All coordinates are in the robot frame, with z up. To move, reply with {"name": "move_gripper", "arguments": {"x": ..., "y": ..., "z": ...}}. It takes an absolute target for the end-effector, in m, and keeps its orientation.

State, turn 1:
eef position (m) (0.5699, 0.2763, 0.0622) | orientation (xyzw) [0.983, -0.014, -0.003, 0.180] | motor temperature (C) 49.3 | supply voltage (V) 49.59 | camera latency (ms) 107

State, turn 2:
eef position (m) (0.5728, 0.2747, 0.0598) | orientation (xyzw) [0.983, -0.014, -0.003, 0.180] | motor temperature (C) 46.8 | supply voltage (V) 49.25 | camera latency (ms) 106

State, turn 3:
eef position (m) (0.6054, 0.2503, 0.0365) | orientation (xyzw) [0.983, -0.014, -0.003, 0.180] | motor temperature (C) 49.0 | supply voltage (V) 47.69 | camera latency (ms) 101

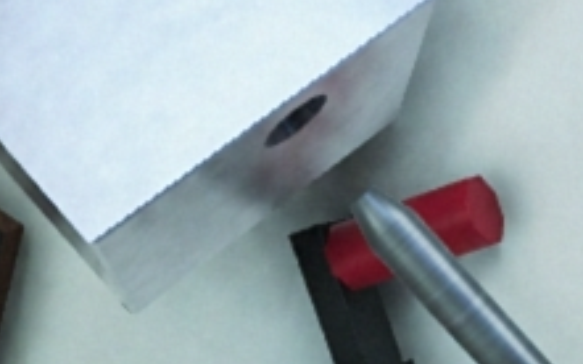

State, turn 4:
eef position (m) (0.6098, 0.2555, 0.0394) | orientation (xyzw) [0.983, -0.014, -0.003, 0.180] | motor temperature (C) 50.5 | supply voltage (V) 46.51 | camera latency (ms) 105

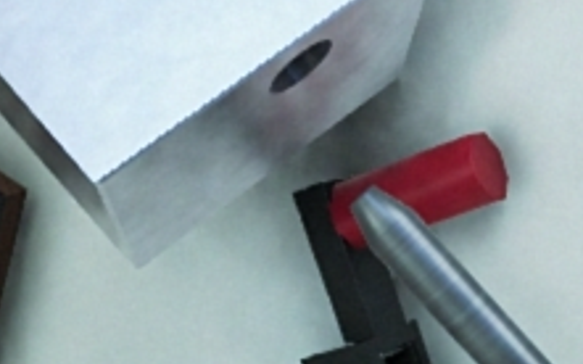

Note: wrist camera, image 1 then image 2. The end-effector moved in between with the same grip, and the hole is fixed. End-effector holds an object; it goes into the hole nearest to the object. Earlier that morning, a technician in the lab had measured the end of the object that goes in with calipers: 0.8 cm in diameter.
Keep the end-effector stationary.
{"name": "move_gripper", "arguments": {"x": 0.6098, "y": 0.2555, "z": 0.0394}}
